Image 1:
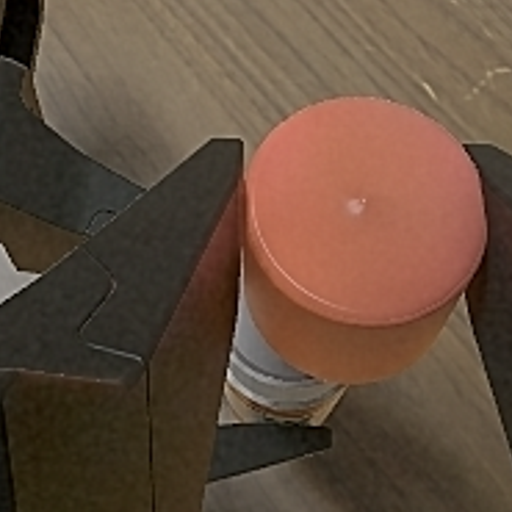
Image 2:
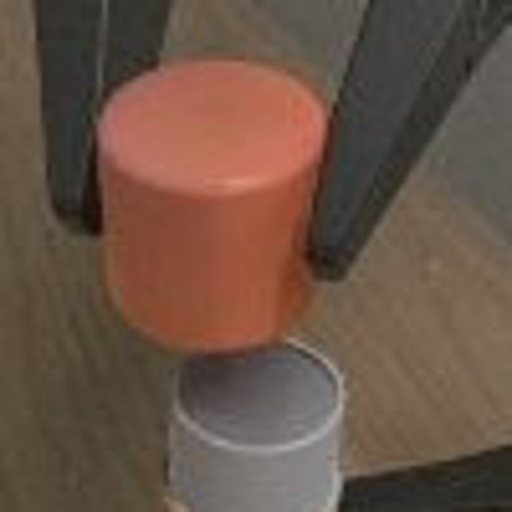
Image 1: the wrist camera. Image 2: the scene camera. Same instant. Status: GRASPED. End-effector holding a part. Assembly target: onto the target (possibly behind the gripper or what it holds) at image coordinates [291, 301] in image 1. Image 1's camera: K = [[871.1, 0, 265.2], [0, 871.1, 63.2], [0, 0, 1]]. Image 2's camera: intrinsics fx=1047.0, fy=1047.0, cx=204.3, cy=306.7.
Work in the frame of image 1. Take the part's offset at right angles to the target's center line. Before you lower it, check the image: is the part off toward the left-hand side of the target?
No
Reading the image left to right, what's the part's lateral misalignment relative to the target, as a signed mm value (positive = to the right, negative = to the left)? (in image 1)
+6.6 mm
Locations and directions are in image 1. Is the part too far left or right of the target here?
right
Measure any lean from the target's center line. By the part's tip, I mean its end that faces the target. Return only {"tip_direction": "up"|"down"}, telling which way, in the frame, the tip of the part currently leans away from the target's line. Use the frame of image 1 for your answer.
{"tip_direction": "down"}
